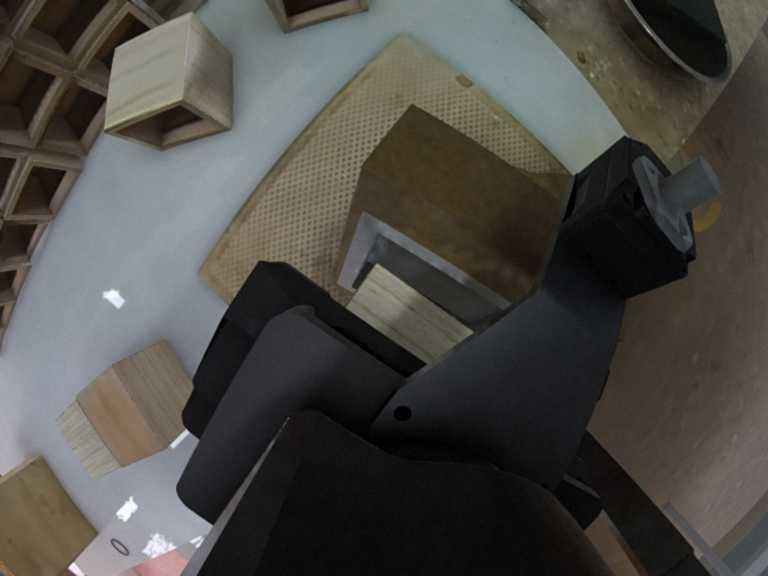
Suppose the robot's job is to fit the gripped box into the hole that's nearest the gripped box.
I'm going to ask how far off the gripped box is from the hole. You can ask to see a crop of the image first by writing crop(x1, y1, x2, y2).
crop(280, 150, 640, 510)
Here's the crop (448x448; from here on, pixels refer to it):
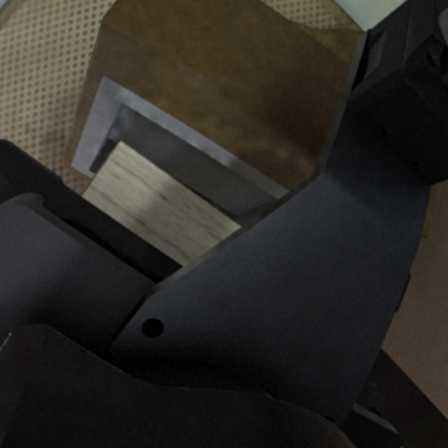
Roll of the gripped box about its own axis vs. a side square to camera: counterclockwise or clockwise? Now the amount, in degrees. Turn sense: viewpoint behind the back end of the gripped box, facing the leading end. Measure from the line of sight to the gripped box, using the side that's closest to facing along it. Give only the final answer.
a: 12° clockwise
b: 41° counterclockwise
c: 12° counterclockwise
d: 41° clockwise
a
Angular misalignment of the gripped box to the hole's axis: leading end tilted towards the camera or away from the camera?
Towards
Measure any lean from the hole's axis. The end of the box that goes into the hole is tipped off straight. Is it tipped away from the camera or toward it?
toward
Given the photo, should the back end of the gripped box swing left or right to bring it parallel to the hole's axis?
Right
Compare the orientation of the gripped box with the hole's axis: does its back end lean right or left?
Left
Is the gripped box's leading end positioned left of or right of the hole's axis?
Right
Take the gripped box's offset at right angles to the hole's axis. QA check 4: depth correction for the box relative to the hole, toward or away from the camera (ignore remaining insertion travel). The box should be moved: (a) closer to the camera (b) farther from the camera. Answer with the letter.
a
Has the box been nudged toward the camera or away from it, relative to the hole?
Away from it
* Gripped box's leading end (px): [179, 220]
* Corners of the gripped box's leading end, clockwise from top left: [120, 138], [299, 268], [214, 270], [91, 185]
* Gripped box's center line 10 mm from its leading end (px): [167, 239]
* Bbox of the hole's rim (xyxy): [88, 102, 314, 248]
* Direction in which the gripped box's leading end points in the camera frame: [0.54, -0.79, 0.30]
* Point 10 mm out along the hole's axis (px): [174, 211]
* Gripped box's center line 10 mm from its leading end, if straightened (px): [169, 240]
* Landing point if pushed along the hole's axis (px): [189, 199]
